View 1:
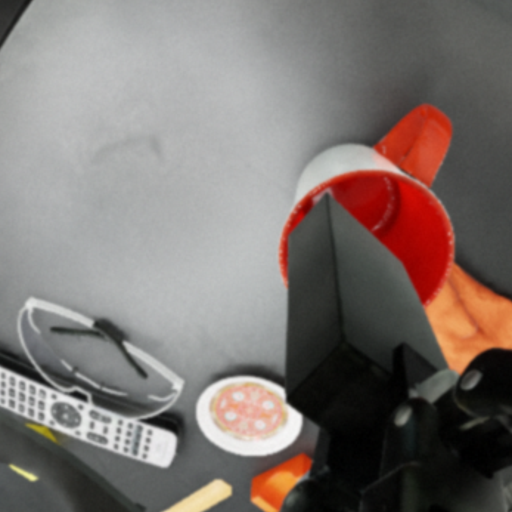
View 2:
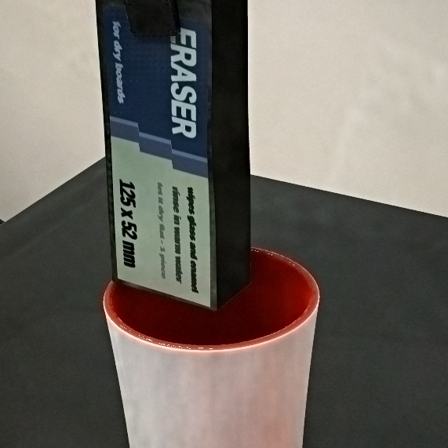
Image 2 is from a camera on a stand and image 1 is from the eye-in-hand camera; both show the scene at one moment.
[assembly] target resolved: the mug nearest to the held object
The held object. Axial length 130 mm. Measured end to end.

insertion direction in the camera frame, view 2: [0.05, 0.84, 0.55]
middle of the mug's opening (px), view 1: (368, 257)
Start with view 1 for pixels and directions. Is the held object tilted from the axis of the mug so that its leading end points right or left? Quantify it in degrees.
left, 0.3°
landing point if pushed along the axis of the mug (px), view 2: (180, 288)
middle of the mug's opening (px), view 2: (210, 292)
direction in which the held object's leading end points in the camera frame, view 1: [-0.09, -0.22, 0.97]
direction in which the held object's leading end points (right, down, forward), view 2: [0.04, 0.83, 0.55]
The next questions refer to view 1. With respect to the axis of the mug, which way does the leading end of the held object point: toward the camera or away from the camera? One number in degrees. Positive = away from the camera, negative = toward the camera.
-0.3
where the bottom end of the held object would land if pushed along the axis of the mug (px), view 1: (345, 245)
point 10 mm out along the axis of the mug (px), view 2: (210, 271)
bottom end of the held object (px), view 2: (180, 282)
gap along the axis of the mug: 3 mm
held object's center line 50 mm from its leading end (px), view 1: (356, 294)
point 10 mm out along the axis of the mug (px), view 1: (370, 265)
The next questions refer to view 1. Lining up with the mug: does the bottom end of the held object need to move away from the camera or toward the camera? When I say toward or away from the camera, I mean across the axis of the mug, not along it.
away
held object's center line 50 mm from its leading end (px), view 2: (176, 173)
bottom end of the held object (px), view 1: (345, 247)
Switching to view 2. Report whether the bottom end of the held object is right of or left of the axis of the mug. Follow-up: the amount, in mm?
left, 13 mm
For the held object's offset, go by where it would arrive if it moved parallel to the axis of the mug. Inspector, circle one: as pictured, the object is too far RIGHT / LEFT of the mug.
Left
